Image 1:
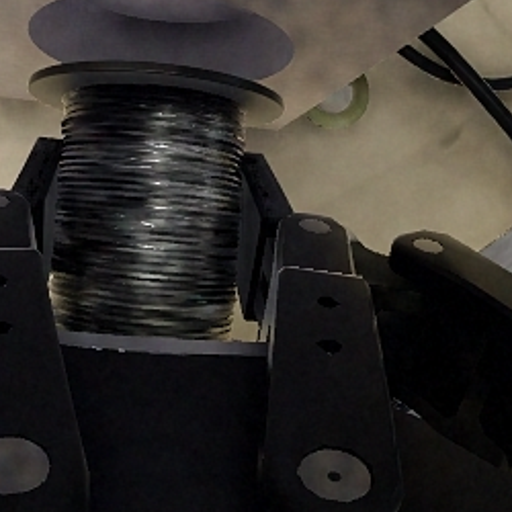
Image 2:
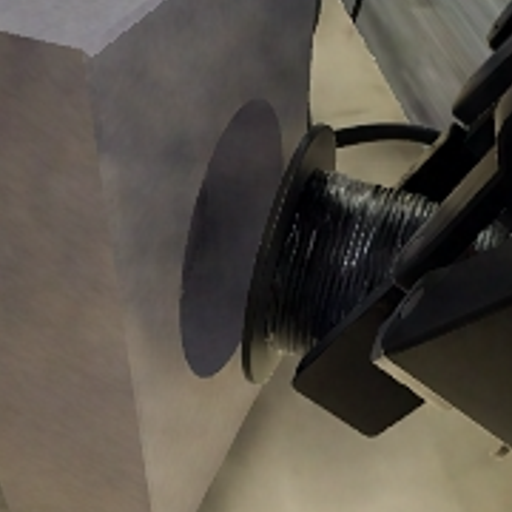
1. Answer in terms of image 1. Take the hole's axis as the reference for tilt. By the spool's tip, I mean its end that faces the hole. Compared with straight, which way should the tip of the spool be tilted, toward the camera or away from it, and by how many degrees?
Away from the camera, 3.3°
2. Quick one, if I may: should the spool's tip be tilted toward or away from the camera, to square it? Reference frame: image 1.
Away
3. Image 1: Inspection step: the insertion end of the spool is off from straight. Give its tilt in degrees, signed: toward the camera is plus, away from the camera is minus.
3.3°
